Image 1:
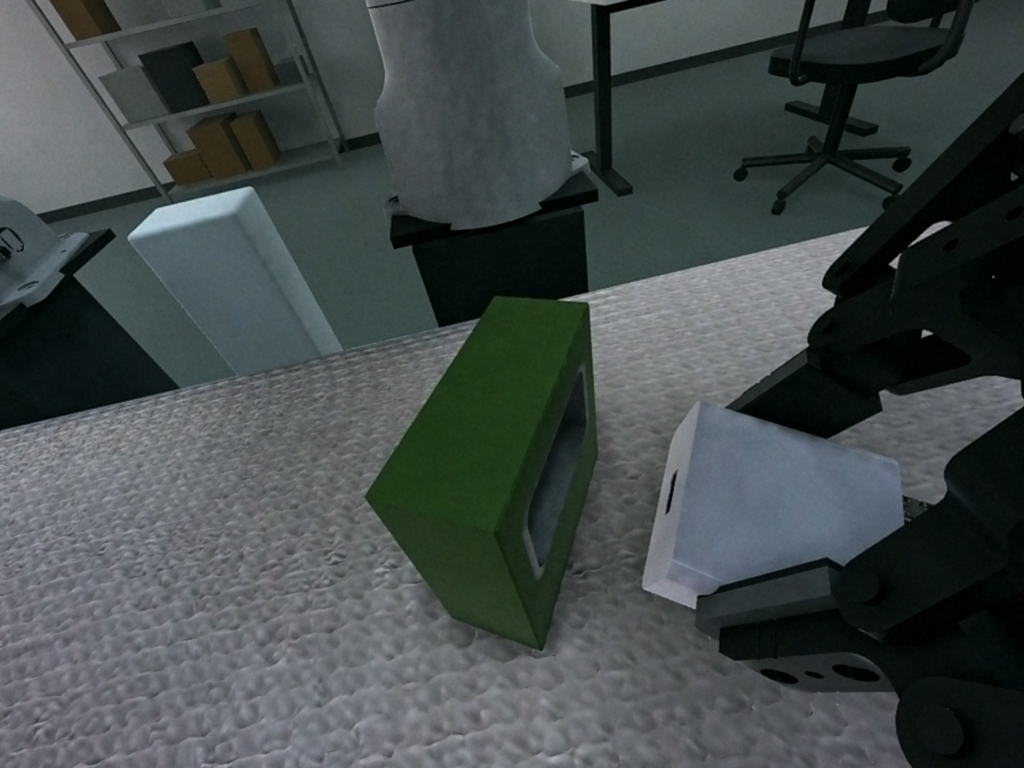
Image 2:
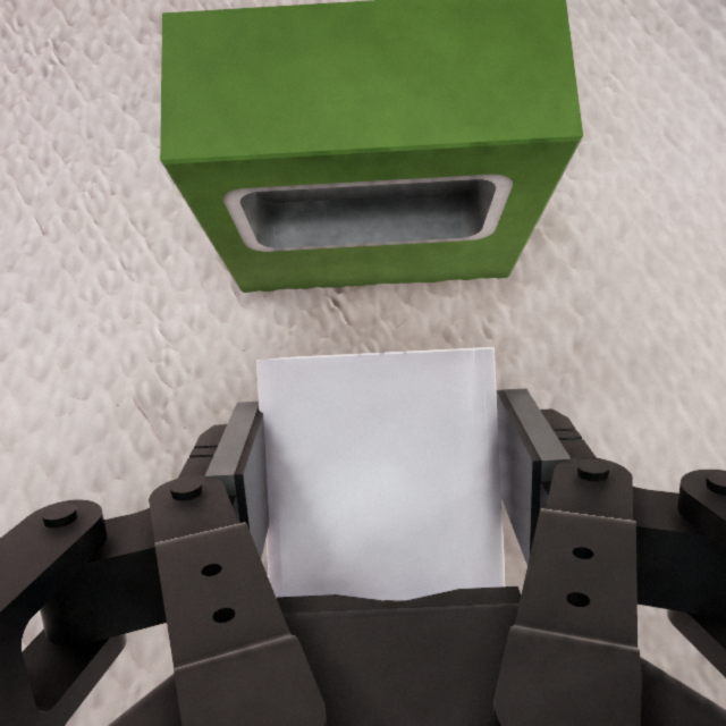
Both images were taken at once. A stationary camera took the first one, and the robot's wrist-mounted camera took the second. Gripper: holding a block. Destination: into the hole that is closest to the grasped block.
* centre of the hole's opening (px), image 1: (562, 463)
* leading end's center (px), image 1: (671, 492)
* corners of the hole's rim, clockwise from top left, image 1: (582, 364), (587, 428), (541, 573), (524, 518)
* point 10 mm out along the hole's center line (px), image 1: (596, 470)
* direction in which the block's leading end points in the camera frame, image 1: [-0.94, -0.30, 0.19]
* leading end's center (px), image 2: (378, 353)
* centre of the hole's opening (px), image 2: (368, 217)
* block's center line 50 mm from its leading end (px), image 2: (390, 581)
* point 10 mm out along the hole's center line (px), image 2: (370, 259)
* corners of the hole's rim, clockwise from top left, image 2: (235, 193), (499, 178), (479, 237), (260, 249)
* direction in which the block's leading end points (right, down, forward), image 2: [-0.05, -1.00, -0.03]
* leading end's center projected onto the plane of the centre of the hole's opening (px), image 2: (371, 224)
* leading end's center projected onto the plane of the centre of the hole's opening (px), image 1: (564, 470)
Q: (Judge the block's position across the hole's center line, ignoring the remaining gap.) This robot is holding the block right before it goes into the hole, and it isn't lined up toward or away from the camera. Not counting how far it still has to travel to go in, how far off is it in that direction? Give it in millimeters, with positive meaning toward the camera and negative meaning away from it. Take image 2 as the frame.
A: -4.1 mm
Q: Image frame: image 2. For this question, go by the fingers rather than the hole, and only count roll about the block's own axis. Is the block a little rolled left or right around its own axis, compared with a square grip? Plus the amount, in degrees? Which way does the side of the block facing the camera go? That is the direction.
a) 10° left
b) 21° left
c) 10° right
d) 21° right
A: a
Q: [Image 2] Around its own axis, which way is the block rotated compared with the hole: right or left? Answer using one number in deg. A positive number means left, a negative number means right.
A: 10
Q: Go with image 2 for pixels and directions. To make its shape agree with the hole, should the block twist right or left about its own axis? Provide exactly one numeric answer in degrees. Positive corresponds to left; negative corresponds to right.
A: -10
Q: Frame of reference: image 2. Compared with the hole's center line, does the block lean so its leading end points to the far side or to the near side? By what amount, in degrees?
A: near side, 14°
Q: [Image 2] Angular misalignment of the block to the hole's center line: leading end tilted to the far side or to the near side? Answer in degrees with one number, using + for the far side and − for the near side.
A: -14
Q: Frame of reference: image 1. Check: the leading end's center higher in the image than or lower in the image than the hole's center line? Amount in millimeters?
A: lower, 1.7 mm
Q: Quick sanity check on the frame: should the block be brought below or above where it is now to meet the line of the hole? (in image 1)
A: Above
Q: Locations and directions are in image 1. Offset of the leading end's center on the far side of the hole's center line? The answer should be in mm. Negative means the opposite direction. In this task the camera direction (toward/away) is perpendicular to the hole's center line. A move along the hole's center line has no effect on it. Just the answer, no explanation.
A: 3.8
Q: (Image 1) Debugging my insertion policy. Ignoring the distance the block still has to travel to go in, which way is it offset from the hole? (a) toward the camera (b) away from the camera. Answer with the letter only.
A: b
